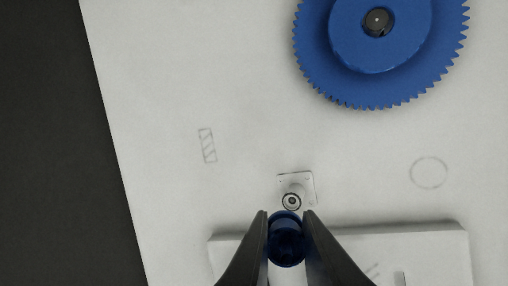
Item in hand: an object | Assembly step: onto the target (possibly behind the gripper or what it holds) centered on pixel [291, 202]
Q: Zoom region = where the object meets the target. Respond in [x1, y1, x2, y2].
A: [220, 160, 340, 280]
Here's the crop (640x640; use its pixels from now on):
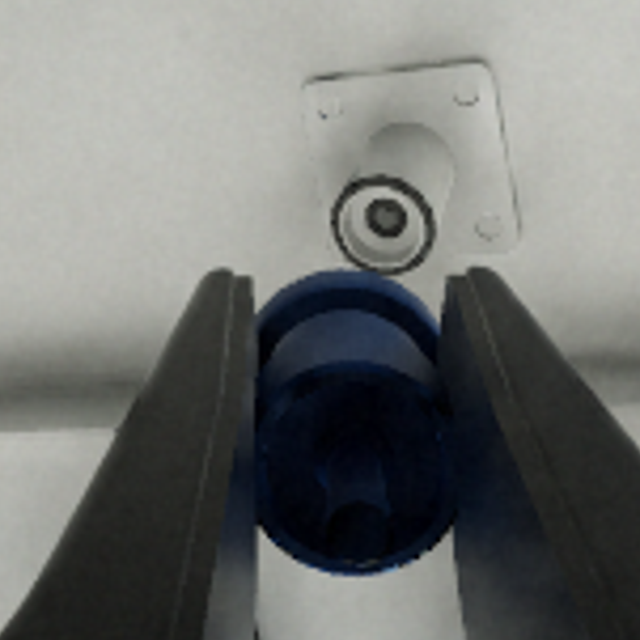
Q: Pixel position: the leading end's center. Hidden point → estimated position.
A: (344, 367)
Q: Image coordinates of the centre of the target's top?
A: (382, 227)
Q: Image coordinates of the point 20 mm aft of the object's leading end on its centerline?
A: (359, 517)
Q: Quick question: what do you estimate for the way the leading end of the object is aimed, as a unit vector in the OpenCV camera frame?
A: [0.07, -0.11, 0.99]
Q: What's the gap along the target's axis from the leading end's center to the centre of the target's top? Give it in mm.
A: 19 mm
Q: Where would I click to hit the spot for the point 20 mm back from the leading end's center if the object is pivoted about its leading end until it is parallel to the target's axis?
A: (281, 528)
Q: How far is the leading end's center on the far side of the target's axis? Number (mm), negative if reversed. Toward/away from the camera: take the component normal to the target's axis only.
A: 3
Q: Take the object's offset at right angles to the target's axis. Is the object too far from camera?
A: Yes
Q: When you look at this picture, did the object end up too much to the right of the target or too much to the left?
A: right
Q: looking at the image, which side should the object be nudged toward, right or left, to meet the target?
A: left
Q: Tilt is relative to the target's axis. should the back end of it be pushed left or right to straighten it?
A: left
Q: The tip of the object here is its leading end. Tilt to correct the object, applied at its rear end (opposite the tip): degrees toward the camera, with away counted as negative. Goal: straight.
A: -7°
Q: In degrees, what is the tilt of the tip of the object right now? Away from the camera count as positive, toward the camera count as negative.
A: +7°
